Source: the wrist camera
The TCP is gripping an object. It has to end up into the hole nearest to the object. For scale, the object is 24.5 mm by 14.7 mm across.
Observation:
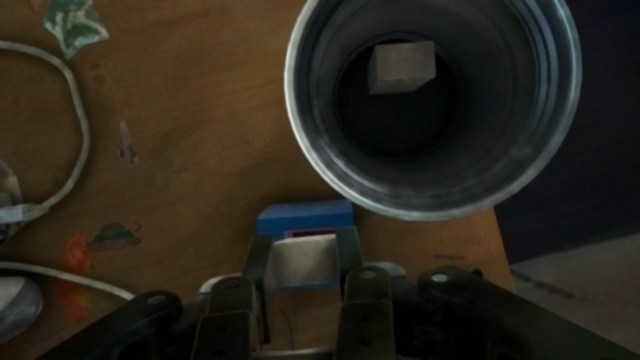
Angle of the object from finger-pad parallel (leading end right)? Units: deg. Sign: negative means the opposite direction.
0

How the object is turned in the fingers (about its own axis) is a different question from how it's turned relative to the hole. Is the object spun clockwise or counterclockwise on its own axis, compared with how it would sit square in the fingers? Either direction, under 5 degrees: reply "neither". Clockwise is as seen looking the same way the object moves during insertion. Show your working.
Across its leading end, its midline runs from (288, 254) to (340, 249)
Square in the fingers, that would run from (288, 253) to (340, 249)
So it's rolled about 1° counterclockwise
So: neither

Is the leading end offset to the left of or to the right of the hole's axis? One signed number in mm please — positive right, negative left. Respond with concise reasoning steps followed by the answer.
Leading end at (314, 251), hole at (315, 247)
Gap along the axis ≈ 8.6 mm
Pushed straight in, it lands at (315, 247)
Its miss has a component of 0.1 px right
Scale that way ≈ 2.06 px/mm
Offset = 0.1 / 2.06 = 0.0 mm
So: 0.0

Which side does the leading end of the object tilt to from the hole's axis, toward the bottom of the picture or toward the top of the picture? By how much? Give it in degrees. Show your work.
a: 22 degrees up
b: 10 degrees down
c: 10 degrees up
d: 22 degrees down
Leading end at (314, 251)
50 mm back along its center line: (309, 258)
If it were straight, that would be at (307, 281)
The difference has a component of 22.7 px toward the top of the picture
At about 2.58 px/mm, that's 22.7 / 2.58 = 8.8 mm
Its back end leans asin(8.8 / 50) = 10° that way, so its leading end points toward the bottom of the picture
So: b

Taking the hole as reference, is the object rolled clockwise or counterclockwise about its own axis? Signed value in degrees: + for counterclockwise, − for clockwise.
1
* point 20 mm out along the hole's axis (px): (313, 257)
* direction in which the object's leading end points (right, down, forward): [0.03, 0.08, 1.00]
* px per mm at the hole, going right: 2.1
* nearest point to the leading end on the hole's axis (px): (314, 251)
